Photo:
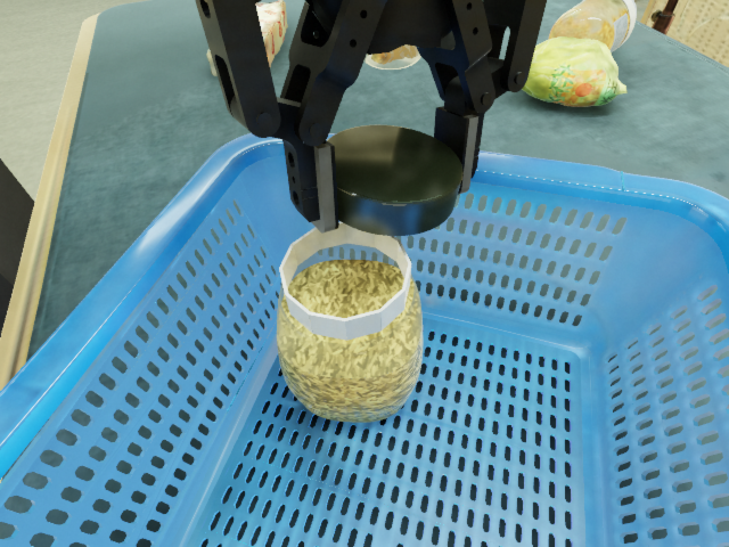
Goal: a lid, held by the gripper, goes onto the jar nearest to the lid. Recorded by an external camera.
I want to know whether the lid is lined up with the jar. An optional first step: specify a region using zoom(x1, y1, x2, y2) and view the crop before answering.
zoom(240, 80, 540, 380)
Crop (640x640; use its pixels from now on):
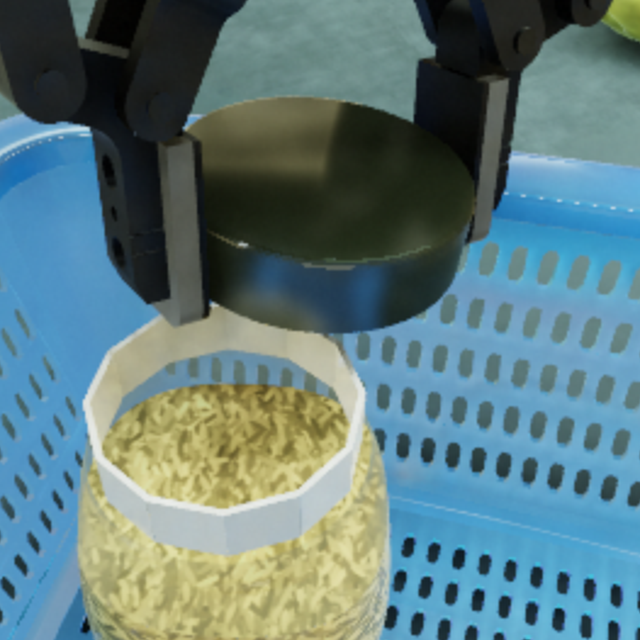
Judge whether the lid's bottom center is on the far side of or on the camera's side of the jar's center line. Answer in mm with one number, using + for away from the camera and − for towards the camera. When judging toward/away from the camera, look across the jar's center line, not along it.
+34.9
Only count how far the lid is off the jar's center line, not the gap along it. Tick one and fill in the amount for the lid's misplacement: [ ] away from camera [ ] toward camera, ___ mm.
Away from camera, 34.9 mm
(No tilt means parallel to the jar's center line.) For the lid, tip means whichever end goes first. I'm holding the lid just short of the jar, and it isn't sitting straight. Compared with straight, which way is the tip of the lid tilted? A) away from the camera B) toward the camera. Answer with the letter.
B
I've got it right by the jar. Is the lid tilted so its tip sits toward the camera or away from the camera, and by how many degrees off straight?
Tip toward the camera, 4°
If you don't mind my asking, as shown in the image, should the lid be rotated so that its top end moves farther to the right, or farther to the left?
Its top end should move 7° farther to the left.
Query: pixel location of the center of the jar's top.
[223, 397]
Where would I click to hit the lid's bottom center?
[311, 240]
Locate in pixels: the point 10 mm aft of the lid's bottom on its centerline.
[317, 201]
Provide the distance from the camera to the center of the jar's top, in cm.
19.0 cm
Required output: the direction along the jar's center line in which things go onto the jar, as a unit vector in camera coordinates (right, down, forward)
[0.03, 0.64, 0.76]
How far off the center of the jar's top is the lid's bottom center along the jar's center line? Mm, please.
11.2 mm
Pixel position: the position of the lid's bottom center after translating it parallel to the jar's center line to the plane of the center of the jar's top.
[311, 279]
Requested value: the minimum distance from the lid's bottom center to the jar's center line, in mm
40.2
